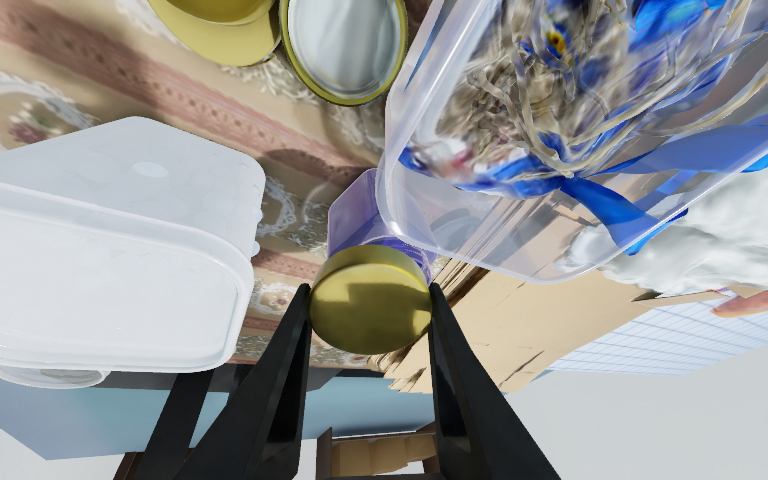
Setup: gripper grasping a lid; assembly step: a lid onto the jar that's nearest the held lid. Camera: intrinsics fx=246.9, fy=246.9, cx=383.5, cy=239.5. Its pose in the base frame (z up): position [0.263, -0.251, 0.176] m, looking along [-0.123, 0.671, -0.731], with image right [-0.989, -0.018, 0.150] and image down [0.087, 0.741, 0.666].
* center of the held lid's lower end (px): [370, 292]
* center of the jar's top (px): [390, 285]
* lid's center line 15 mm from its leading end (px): [370, 315]
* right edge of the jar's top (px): [432, 278]
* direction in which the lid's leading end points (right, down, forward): [-0.03, -0.49, 0.87]
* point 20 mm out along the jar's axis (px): [396, 314]
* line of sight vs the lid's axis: 41°
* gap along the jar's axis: 16.5 mm
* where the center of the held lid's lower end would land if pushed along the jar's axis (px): [367, 268]
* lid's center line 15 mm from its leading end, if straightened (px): [374, 319]

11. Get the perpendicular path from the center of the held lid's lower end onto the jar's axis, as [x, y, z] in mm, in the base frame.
[-13.8, 18.2, 0.0]

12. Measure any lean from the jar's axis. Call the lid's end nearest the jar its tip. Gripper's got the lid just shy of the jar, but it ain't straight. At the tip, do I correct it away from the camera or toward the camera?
Toward

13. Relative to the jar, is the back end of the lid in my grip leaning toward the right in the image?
No

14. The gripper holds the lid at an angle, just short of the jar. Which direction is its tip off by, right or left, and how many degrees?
Right, 5 degrees

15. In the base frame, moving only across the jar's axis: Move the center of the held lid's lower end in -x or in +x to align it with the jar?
-x

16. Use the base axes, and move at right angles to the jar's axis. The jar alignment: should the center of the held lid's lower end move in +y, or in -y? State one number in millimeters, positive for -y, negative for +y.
-18.2

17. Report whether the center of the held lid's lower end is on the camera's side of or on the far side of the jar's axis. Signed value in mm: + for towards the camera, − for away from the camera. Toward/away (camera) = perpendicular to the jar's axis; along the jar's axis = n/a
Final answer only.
19.7

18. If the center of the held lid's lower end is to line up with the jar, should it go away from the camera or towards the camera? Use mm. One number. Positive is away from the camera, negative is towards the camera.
19.7
